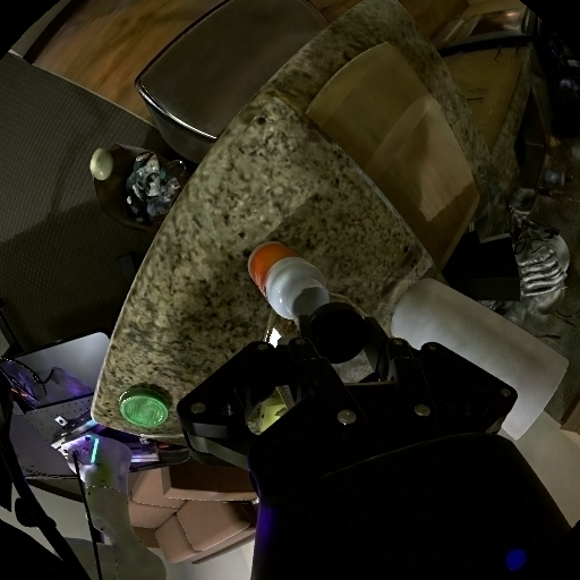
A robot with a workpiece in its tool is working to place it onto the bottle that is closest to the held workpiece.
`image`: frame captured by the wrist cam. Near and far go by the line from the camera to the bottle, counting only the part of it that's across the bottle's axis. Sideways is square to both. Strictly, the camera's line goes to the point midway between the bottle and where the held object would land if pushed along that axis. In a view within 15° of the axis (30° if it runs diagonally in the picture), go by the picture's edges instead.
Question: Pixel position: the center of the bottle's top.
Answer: (311, 305)
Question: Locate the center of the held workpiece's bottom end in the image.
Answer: (334, 328)
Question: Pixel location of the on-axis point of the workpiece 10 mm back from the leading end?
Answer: (337, 335)
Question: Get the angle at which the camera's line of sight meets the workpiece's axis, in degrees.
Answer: 29.2
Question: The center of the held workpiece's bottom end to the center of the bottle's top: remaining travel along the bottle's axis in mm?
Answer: 30 mm
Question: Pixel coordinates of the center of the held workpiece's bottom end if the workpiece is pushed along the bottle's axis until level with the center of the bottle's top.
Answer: (314, 308)
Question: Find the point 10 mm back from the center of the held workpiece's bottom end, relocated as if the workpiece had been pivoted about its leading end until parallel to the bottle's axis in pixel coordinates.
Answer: (341, 336)
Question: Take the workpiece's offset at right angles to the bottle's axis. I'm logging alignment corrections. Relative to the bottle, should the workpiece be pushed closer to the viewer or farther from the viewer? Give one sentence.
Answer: It should be pushed closer to the viewer.
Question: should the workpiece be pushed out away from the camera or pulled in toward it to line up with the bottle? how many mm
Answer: pulled in toward the camera, 4 mm
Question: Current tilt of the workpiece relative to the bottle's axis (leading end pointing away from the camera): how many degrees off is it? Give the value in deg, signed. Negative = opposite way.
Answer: 19.3
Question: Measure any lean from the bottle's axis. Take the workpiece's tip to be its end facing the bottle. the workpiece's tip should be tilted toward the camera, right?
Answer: yes
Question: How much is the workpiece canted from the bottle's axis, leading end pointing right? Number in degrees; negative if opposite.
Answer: 10.2
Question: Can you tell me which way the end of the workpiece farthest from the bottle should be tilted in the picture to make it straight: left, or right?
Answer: Right
